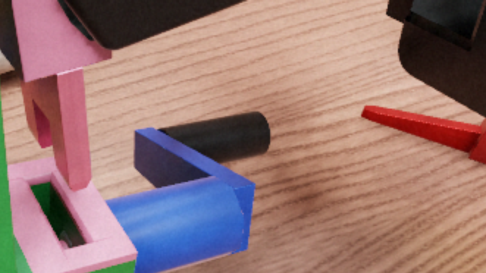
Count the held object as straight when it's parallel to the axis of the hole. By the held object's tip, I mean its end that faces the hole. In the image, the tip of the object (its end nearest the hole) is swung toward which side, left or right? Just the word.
right
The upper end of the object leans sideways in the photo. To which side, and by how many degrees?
Left, 8°
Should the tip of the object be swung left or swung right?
It should be swung left.
